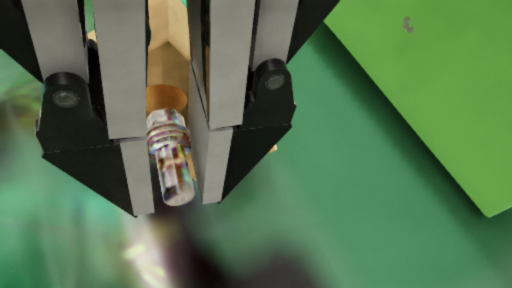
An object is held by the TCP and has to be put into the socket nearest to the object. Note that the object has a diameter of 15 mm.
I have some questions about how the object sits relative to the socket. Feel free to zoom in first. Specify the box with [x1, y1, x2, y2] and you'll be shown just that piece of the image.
[90, 10, 300, 220]
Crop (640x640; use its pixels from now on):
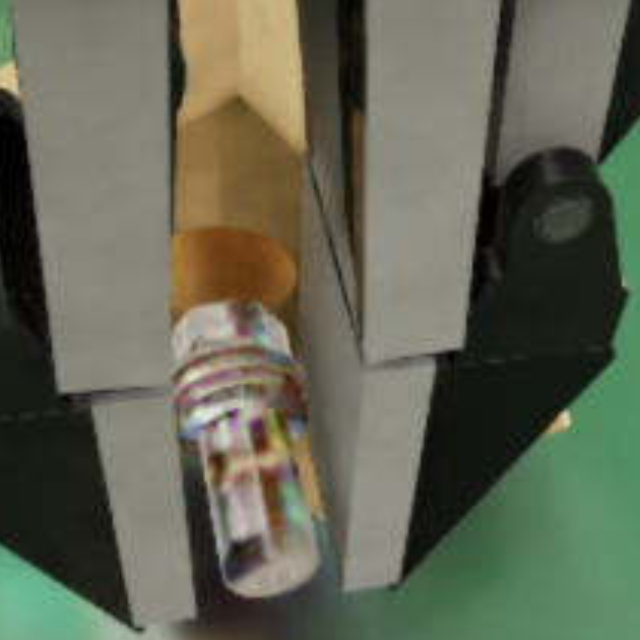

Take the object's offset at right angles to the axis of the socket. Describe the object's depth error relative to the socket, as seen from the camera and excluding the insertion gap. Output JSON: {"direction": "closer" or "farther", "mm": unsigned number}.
{"direction": "farther", "mm": 5}

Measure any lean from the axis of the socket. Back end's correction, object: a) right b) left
b

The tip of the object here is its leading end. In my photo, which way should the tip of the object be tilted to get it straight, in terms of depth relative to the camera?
Away from the camera

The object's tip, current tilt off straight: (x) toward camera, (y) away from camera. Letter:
x
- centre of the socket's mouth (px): (221, 276)
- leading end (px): (223, 329)
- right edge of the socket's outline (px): (296, 277)
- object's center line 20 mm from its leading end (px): (255, 484)
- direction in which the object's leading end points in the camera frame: [-0.28, -0.84, 0.47]
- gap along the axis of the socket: 3 mm
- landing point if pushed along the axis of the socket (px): (223, 305)
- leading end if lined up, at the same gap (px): (221, 300)
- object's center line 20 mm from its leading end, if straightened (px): (224, 483)
